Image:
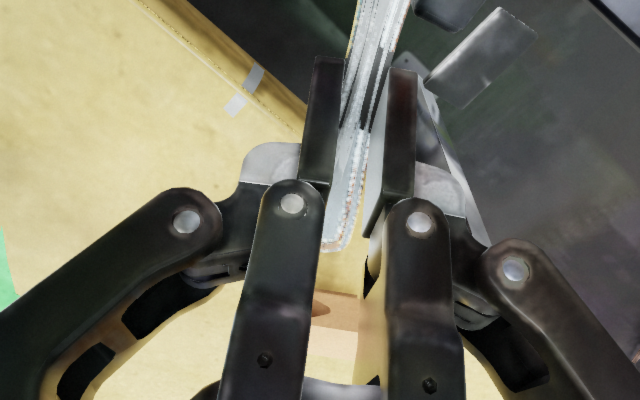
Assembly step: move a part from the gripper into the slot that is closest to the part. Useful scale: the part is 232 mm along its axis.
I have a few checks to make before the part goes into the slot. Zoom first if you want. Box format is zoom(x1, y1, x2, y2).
zoom(210, 90, 490, 370)
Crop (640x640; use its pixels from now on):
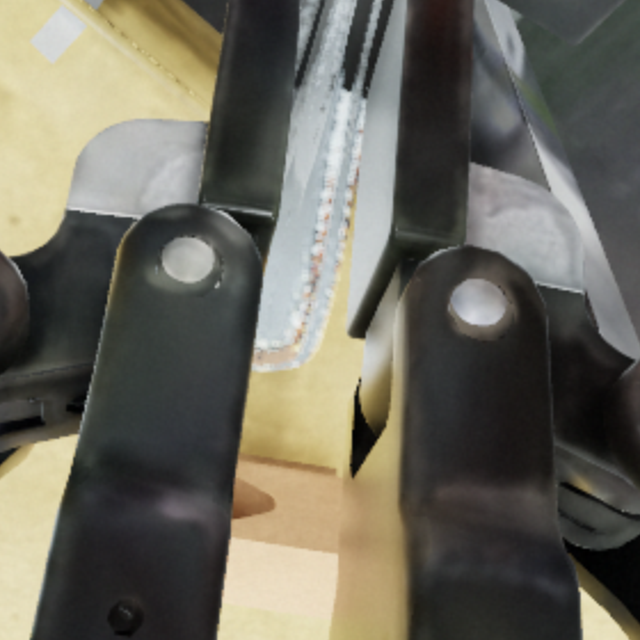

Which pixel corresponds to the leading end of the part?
[246, 365]

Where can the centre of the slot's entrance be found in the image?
[217, 495]

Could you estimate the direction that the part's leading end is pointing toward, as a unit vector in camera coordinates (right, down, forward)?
[-0.15, 0.63, 0.76]

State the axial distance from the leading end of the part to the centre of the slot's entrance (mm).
31.8 mm

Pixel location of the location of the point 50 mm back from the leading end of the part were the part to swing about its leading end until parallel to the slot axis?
[305, 147]

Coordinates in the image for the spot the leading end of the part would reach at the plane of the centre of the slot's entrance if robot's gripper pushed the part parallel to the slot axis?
[219, 461]

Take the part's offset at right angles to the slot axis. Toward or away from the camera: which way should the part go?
Toward the camera

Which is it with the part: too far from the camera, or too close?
Too far from the camera, 6.8 mm.

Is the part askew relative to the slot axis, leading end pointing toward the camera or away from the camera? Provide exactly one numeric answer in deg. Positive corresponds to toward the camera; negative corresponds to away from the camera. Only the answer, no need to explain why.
0

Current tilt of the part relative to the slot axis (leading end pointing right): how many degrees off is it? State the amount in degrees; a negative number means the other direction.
0

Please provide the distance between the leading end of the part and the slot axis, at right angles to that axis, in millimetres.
6.9 mm
